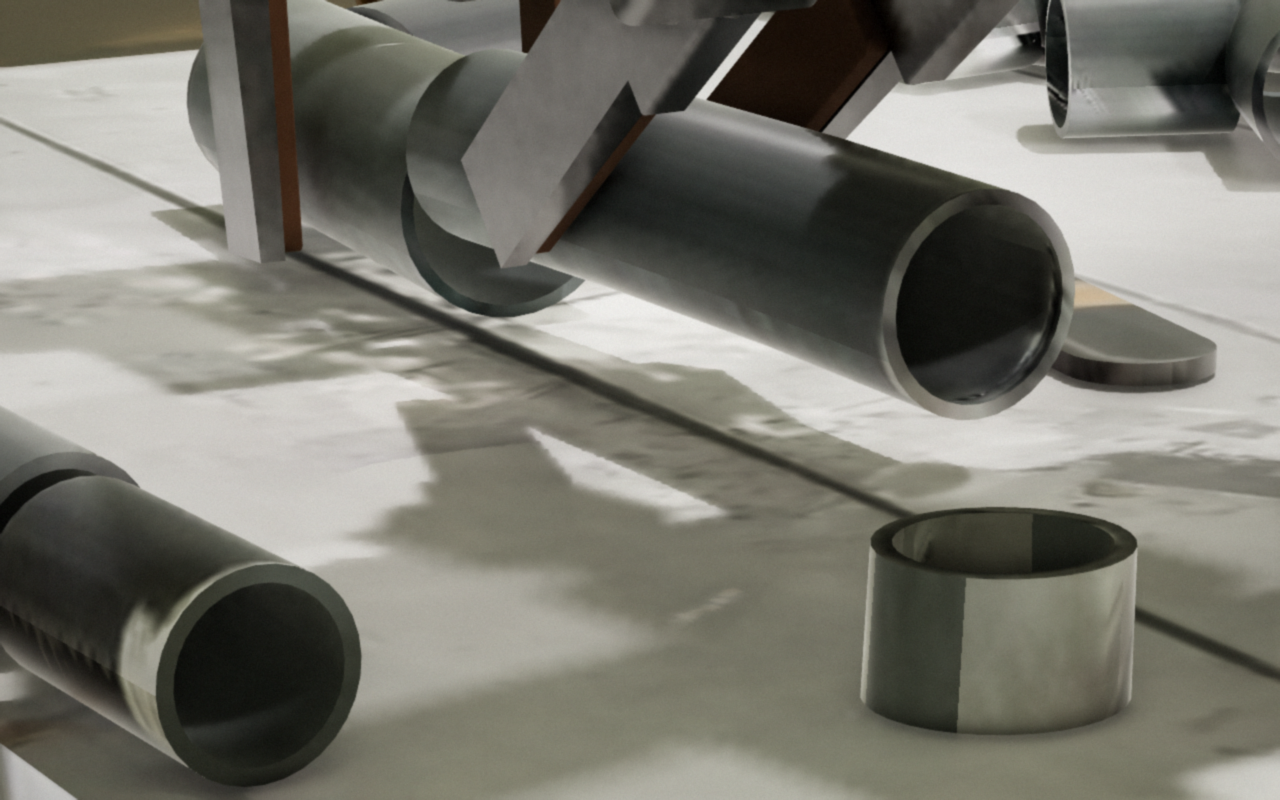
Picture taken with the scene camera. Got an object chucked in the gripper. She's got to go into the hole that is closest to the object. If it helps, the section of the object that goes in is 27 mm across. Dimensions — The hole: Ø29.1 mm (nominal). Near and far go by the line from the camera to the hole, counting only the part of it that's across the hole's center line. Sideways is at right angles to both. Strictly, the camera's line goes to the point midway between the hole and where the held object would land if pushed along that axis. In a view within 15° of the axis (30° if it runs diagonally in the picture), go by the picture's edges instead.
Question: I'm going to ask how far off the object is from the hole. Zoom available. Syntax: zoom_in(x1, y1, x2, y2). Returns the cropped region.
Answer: zoom_in(290, 0, 910, 620)
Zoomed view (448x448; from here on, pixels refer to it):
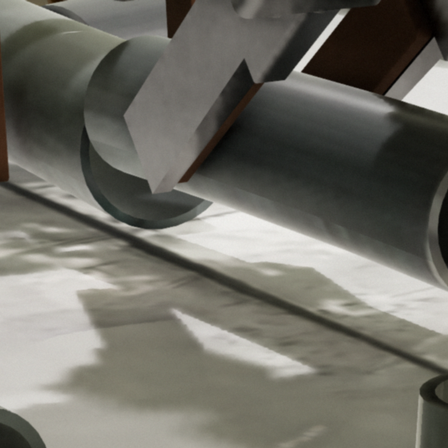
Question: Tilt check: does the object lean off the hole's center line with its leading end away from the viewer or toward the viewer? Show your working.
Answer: If it were straight, the object would be seen about 23° from end-on
It's seen about 30° from end-on
Its back end leans 30 - 23 = 7° away from the viewer, so its leading end points toward the viewer
Answer: toward
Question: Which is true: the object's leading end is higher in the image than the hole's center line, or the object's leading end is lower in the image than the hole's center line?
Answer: higher
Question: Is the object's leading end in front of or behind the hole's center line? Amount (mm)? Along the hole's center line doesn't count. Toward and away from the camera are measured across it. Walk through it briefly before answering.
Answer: Leading end at (146, 105), hole at (159, 145)
Gap along the axis ≈ 2.8 mm
Pushed straight in, it lands at (141, 102)
Its miss has a component of 36.0 px toward the viewer
Scale that way ≈ 4.77 px/mm
Offset = 36.0 / 4.77 = 7.5 mm
Answer: in front, 7.5 mm
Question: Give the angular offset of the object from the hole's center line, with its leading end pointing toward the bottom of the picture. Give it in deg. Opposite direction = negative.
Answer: 4
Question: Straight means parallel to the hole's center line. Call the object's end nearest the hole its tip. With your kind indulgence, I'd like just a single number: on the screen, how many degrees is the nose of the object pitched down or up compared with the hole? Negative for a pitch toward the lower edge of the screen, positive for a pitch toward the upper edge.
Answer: -4°
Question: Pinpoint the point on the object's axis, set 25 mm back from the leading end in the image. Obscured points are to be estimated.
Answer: (211, 126)
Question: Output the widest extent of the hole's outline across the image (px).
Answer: 153 px
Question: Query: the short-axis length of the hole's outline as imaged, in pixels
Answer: 137 px
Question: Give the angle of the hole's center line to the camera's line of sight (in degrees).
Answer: 24°
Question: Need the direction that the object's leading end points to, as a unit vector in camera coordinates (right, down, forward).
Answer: [-0.51, -0.21, 0.83]
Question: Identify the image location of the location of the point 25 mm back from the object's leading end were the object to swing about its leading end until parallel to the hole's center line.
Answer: (194, 129)
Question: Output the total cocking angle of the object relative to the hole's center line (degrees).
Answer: 8°
